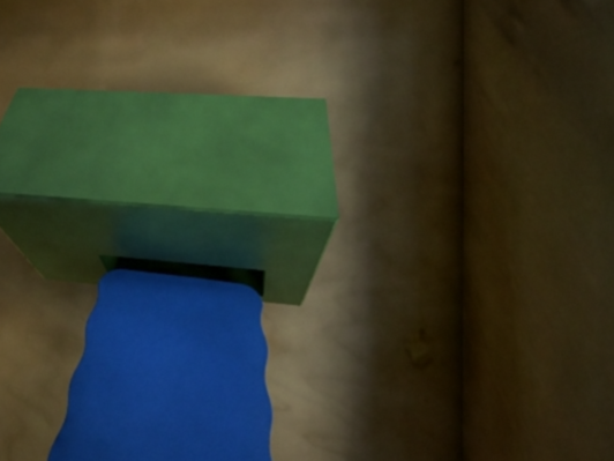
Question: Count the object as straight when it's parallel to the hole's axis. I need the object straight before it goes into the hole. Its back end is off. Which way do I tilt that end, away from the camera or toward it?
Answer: Away from the camera.
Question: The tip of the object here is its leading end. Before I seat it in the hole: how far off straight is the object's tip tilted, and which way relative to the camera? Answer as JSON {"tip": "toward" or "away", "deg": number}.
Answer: {"tip": "away", "deg": 18}
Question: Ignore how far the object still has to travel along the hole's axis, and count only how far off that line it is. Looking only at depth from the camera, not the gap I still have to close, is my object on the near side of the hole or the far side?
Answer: It's on the far side.
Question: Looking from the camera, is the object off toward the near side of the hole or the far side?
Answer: Far side
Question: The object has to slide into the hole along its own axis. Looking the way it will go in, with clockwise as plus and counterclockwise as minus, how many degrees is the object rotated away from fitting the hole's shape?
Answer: +7°
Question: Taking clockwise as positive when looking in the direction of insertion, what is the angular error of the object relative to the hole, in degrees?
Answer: 7°
